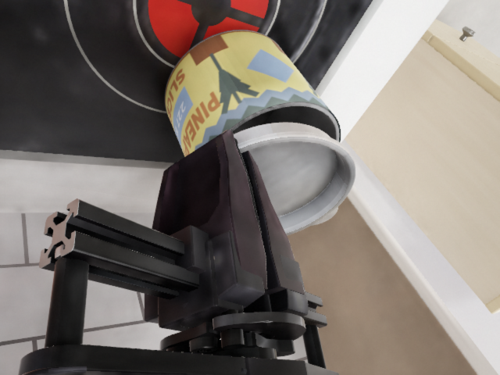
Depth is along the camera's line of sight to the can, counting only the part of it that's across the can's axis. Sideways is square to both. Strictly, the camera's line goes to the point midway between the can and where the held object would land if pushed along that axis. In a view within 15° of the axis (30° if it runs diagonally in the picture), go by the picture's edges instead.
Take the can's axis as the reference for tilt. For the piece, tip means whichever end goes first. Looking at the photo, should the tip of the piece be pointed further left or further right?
It should be pointed further left.
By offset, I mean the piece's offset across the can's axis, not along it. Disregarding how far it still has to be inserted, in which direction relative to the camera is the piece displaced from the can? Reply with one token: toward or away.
toward
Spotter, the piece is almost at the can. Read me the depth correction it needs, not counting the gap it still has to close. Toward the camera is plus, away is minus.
-7.1 mm
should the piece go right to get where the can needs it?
yes
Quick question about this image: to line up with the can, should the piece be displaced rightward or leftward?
It should be displaced rightward.
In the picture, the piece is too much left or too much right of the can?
Too much left
